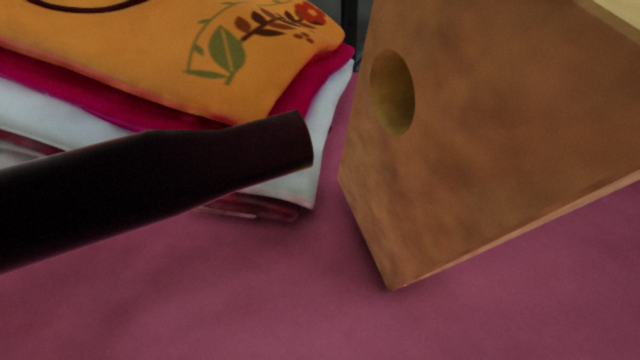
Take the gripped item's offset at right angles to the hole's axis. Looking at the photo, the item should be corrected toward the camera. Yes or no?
Yes
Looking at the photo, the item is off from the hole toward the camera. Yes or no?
No
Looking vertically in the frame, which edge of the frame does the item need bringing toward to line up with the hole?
The top edge
